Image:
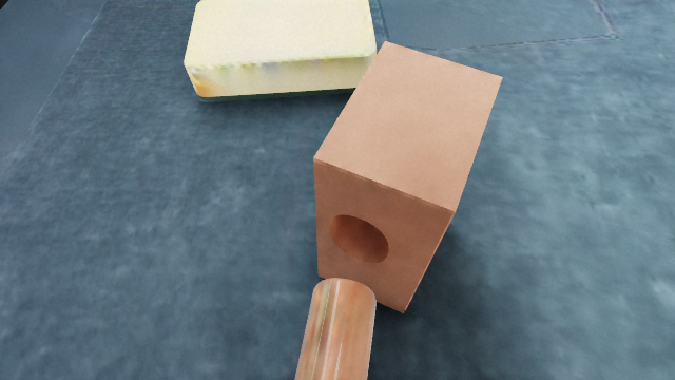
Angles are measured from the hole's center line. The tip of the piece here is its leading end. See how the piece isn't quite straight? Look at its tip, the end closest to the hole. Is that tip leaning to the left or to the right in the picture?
Left

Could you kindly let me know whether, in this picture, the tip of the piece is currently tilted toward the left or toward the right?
The tip is tilted toward the left.

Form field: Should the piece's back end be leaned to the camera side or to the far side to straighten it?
The back end should be leaned 6° to the far side.

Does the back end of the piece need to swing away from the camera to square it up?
Yes

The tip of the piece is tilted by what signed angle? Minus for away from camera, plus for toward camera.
-6°

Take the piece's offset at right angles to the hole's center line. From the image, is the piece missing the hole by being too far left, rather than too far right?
No

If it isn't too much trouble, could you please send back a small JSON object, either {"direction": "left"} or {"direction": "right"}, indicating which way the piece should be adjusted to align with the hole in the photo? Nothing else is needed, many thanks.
{"direction": "left"}

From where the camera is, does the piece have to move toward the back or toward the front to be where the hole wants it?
front
